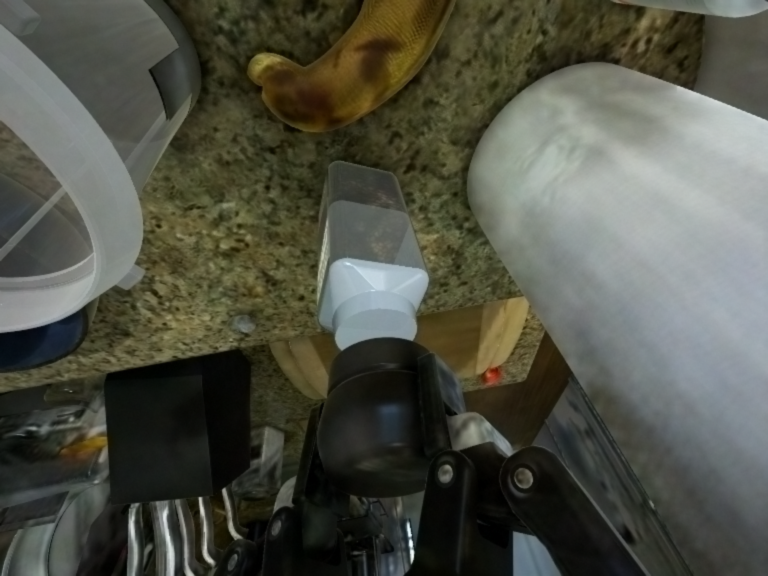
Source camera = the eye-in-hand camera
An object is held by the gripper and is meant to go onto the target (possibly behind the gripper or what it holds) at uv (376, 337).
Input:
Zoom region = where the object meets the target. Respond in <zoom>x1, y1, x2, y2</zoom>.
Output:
<zoom>220, 230, 510, 520</zoom>
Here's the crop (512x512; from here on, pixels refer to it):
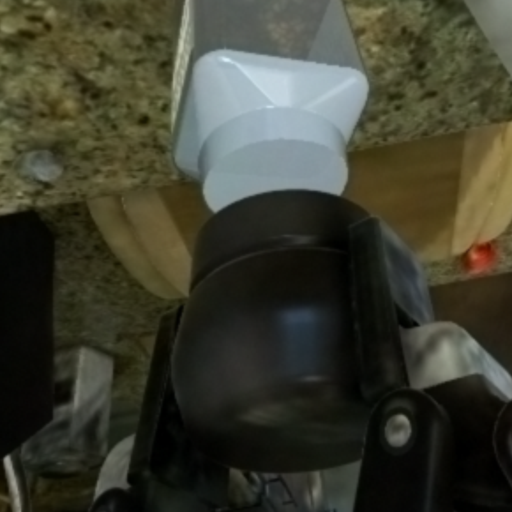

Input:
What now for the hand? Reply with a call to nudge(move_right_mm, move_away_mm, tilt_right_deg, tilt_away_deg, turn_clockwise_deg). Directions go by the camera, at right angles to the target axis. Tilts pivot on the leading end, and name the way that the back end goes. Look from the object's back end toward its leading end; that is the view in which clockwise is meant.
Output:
nudge(-0.8, 4.5, 3, 4, 0)
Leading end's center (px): [288, 249]
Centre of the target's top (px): [276, 189]
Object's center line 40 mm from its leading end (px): [303, 421]
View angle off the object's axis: 55°
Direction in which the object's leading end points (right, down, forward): [-0.07, -0.65, 0.75]
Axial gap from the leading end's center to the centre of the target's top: 22.2 mm
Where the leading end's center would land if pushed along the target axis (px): [278, 179]
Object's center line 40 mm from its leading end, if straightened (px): [315, 424]
